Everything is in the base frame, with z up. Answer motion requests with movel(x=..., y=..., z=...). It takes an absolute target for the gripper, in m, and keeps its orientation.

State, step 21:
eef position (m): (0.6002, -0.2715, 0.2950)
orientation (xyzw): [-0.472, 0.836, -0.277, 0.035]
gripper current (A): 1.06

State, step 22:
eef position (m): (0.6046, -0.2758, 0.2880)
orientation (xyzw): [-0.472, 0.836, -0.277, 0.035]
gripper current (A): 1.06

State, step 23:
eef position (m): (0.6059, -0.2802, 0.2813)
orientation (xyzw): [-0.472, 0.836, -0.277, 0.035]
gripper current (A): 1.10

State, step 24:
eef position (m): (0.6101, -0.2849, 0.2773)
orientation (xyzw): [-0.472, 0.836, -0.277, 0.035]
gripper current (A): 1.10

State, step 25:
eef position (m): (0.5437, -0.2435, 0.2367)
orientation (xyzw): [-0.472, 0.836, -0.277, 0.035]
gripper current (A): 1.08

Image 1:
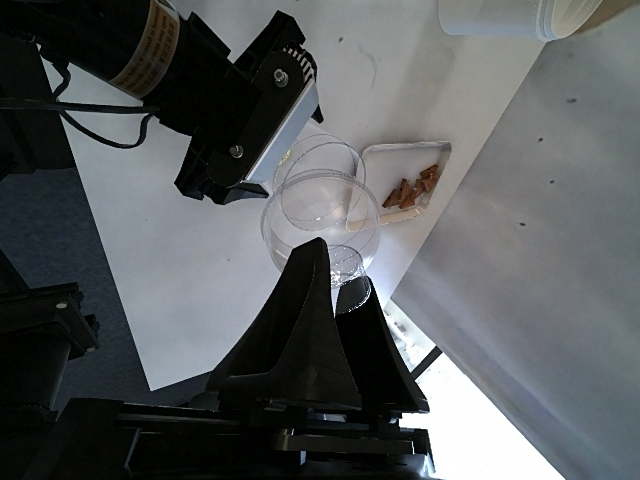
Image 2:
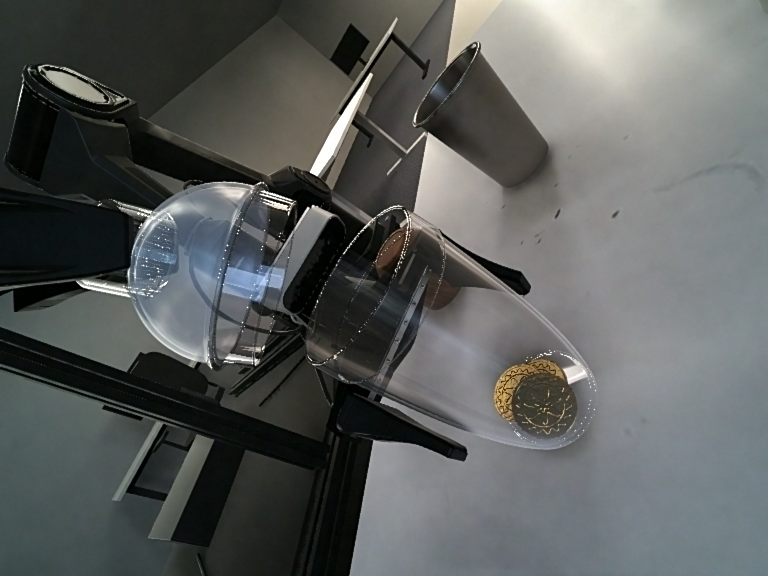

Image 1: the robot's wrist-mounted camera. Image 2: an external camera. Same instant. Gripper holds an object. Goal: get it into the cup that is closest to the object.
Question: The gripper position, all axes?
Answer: (0.5437, -0.2435, 0.2367)
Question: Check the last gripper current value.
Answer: 1.08 A
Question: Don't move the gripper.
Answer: movel(x=0.5437, y=-0.2435, z=0.2367)
